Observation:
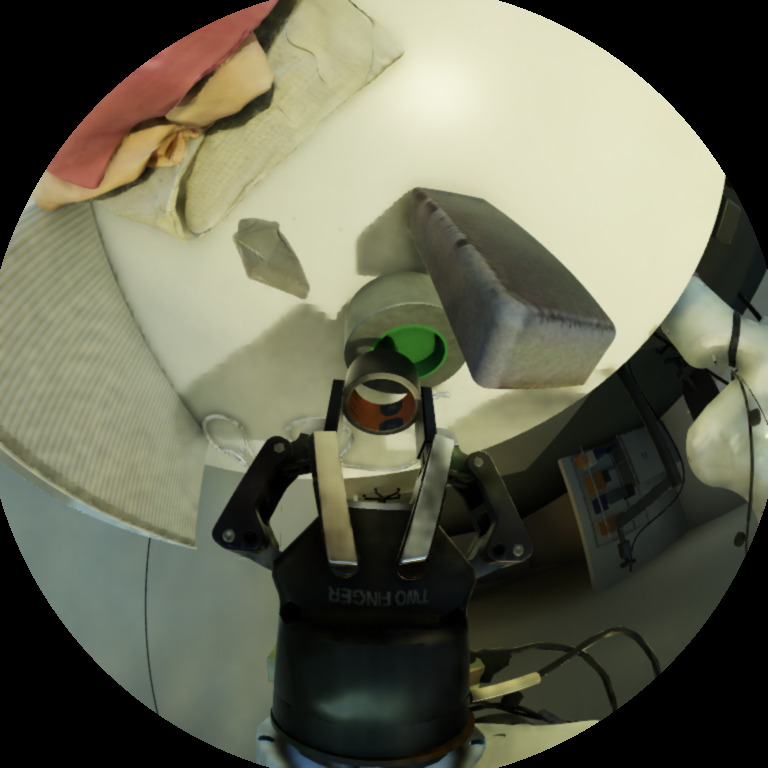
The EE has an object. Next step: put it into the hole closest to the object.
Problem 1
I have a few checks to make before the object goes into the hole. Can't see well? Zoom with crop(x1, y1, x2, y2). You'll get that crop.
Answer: crop(300, 240, 530, 470)
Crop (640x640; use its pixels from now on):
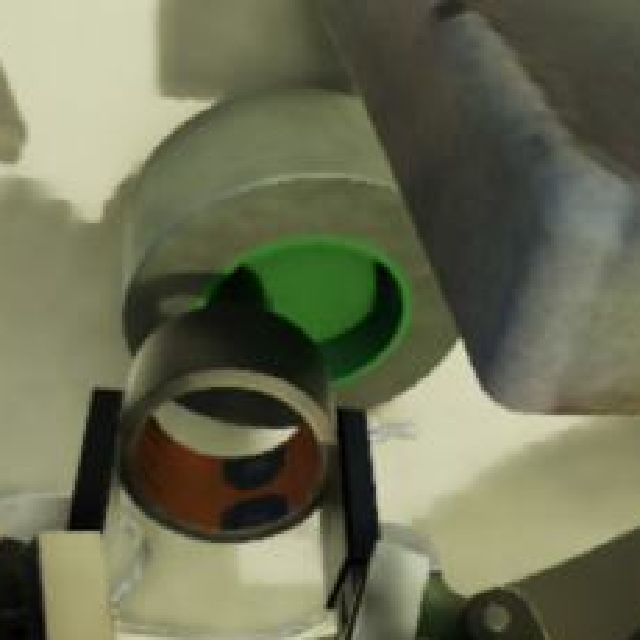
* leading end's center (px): [229, 392]
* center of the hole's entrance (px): [303, 322]
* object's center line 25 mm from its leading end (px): [227, 463]
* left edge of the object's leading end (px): [131, 404]
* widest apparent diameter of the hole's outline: 204 px
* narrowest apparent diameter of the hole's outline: 141 px
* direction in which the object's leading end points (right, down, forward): [0.01, -0.58, 0.81]
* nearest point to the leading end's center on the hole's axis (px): [316, 387]
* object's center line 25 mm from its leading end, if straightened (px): [239, 485]
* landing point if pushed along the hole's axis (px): [223, 326]
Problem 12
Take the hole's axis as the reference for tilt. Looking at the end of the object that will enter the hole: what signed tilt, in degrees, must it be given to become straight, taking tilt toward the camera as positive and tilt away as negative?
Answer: 16°
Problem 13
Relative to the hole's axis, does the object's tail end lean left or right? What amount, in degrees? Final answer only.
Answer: left, 3 degrees
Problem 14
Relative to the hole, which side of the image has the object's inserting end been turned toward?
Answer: Right
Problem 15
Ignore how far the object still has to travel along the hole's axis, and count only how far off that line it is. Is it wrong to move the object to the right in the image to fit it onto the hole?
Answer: No
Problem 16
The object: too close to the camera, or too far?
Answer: Too close
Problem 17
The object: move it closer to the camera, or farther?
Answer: Farther
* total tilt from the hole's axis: 17 degrees
